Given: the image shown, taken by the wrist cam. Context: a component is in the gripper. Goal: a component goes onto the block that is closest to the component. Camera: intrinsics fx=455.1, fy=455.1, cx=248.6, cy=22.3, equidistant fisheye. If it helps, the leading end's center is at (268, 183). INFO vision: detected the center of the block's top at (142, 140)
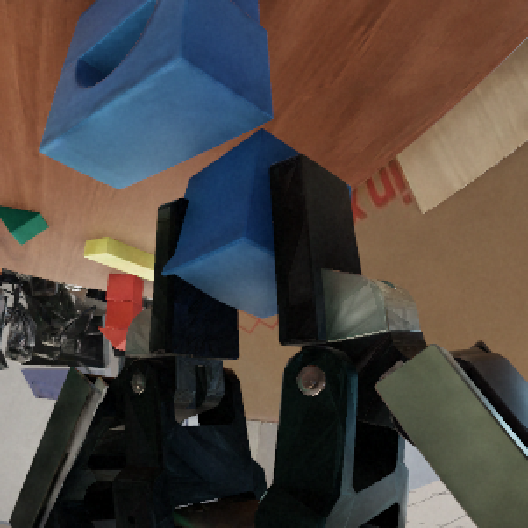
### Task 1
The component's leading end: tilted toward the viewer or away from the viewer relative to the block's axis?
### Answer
away

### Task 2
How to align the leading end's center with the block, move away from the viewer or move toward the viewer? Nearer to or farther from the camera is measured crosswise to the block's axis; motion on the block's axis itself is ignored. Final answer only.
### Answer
toward

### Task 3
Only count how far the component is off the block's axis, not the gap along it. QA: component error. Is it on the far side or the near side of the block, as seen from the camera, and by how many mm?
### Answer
Far side, 6 mm

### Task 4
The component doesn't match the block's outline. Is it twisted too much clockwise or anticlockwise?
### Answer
anticlockwise

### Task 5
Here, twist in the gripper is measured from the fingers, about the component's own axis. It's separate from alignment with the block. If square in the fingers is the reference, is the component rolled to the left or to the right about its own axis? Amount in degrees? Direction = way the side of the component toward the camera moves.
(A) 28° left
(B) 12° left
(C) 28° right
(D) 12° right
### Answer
B
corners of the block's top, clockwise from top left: (36, 152), (180, 57), (275, 120), (119, 191)
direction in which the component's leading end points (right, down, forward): [0.13, -0.53, 0.84]
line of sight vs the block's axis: 60°
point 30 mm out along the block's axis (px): (129, 256)
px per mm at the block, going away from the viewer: 2.1
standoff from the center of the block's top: 8 mm
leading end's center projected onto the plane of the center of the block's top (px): (267, 157)
